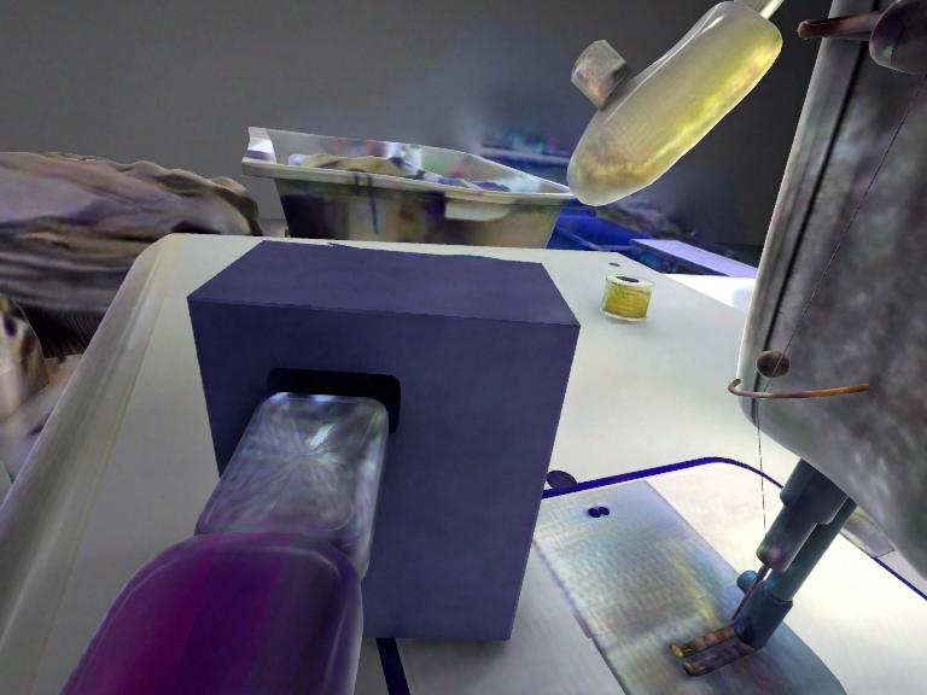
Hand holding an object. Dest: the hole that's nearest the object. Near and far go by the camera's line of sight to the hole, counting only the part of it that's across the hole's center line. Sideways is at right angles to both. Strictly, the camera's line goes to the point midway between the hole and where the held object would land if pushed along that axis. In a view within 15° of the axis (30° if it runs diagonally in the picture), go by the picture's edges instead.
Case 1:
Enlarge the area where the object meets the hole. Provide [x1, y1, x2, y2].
[70, 215, 550, 695]
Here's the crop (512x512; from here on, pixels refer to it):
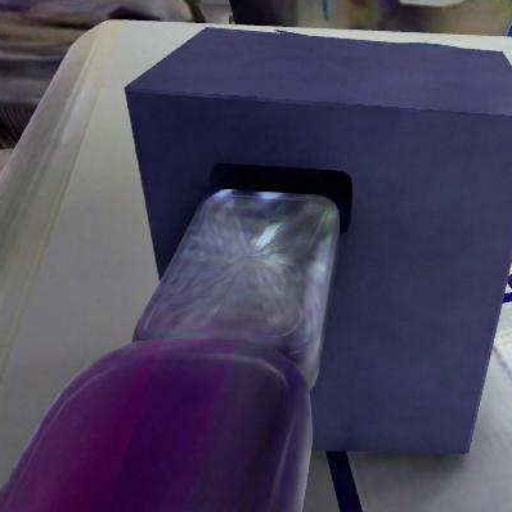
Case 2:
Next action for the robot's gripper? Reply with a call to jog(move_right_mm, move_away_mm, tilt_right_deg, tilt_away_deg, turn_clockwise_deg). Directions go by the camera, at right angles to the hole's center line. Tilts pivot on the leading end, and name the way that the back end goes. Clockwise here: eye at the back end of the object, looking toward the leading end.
jog(0.2, -1.8, -2, -7, 0)
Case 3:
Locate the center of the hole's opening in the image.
[282, 200]
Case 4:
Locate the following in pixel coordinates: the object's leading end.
[276, 212]
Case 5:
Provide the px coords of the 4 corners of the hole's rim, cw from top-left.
[207, 162], [353, 171], [350, 235], [214, 228]
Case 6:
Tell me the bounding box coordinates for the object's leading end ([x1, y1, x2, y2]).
[211, 183, 336, 238]
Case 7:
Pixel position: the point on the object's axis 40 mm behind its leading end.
[200, 446]
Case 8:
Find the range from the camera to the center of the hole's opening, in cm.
9.6 cm
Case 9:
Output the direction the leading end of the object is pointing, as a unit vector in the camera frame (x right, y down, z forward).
[-0.02, -0.56, 0.83]
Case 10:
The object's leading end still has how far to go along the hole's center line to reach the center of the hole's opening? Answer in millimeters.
1 mm
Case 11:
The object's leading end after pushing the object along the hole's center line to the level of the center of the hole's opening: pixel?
[278, 207]
